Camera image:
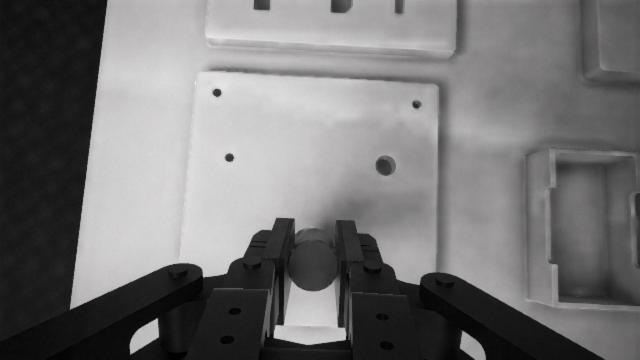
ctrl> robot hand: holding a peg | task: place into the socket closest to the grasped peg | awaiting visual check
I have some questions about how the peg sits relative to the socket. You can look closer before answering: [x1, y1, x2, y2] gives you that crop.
[250, 200, 350, 300]
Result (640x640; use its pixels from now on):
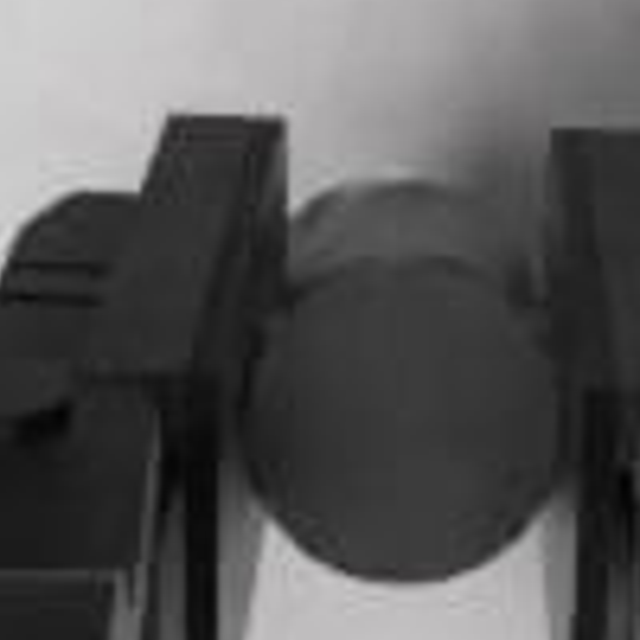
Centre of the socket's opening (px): (382, 302)
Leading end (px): (413, 301)
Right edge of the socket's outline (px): (511, 302)
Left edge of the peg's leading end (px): (292, 301)
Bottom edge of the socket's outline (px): (382, 433)
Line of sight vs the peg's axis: 7 degrees
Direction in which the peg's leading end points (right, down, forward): [0.00, 0.04, 1.00]
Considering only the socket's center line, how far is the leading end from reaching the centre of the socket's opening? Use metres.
Unclear from nearly end-on: about 0.0000 to 0.0110 m. A look from the side would help.
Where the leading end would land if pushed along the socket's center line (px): (412, 300)
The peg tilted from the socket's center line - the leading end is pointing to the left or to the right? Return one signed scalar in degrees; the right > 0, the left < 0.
+1
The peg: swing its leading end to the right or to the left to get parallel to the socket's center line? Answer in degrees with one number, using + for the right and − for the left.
-1
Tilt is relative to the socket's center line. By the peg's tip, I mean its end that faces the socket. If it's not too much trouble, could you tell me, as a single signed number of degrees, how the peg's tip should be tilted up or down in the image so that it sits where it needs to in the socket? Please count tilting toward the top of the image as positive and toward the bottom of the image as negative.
-5°
